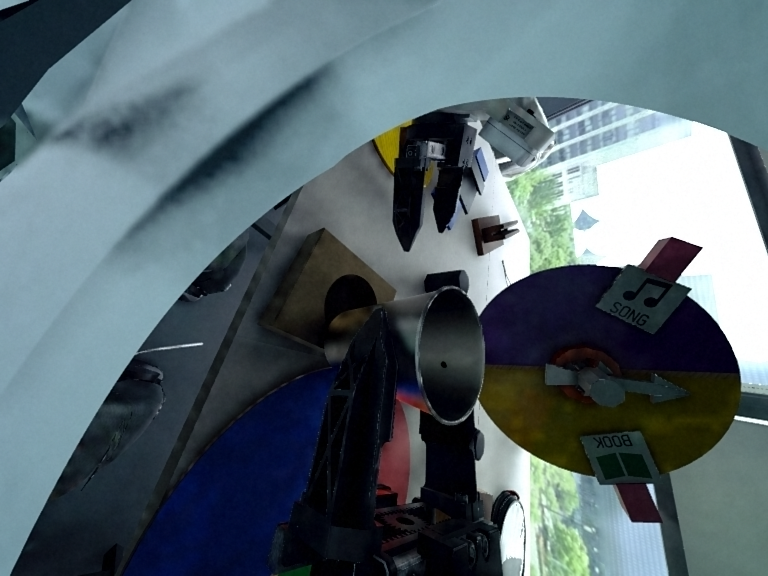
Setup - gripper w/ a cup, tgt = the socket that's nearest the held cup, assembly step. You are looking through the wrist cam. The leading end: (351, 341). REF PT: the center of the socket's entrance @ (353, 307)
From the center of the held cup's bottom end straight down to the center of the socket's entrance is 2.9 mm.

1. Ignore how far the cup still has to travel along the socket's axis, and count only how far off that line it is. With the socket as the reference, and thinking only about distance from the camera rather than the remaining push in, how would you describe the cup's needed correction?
Further from the camera
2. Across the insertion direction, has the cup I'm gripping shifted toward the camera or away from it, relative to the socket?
It has shifted toward the camera.
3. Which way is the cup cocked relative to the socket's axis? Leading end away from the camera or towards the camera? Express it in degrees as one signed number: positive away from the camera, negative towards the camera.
3
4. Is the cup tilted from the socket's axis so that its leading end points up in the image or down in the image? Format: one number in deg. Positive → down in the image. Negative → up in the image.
2
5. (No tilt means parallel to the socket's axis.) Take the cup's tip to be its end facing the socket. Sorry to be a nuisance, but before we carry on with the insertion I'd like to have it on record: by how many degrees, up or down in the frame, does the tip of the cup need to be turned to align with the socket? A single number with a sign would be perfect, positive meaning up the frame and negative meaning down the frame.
+2°
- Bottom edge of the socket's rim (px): (351, 342)
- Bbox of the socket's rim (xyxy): [324, 274, 377, 342]
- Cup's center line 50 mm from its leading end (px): (404, 346)
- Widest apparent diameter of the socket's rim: 68 px
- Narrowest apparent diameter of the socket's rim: 53 px
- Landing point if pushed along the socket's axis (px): (348, 341)
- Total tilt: 4 degrees
